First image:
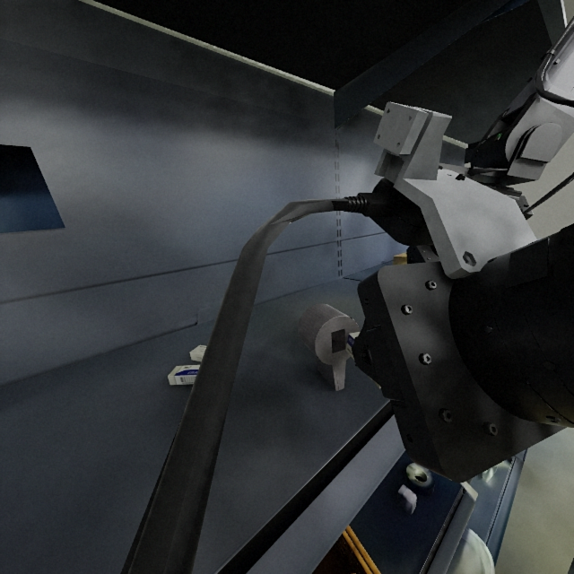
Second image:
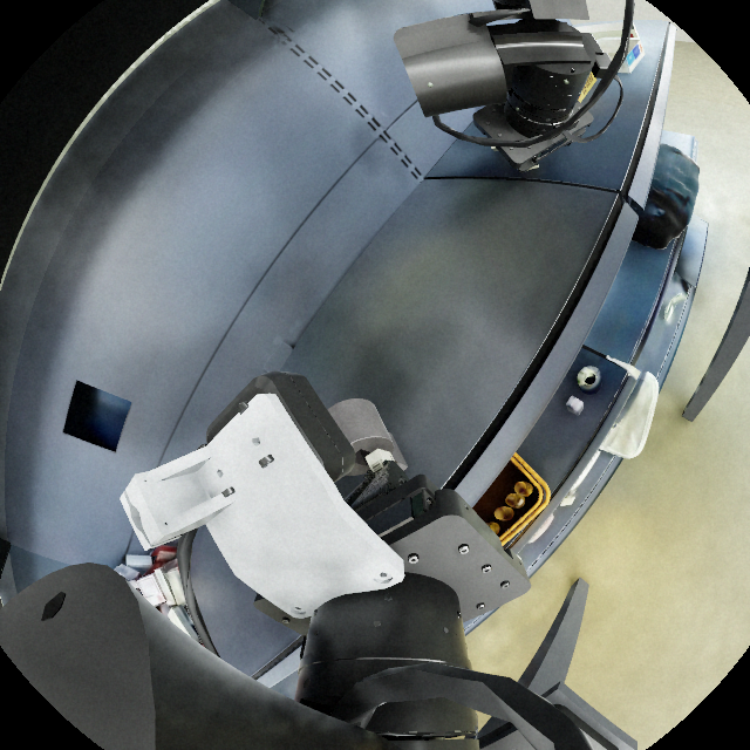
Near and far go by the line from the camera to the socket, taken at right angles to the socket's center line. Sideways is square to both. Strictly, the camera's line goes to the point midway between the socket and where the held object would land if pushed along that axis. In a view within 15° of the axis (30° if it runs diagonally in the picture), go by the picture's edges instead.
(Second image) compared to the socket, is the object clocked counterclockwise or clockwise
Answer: clockwise
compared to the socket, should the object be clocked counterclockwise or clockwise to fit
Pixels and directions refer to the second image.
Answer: counterclockwise
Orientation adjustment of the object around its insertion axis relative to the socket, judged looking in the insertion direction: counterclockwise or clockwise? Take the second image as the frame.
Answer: counterclockwise
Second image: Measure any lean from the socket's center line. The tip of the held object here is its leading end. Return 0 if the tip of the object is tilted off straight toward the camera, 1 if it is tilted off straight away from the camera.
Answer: 0
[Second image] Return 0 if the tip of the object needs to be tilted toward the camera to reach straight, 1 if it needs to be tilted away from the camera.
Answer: 1
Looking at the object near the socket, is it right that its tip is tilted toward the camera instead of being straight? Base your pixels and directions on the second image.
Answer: Yes
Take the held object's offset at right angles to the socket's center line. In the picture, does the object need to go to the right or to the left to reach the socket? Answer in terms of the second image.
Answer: It needs to go to the left.
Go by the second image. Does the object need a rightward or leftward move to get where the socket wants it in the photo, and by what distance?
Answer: Leftward, 9 mm
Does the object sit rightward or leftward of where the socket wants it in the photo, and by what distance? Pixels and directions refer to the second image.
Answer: Rightward, 9 mm
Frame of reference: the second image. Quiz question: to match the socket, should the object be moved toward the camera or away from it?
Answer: Away from it
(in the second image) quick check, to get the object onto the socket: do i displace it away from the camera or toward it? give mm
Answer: away from the camera, 4 mm
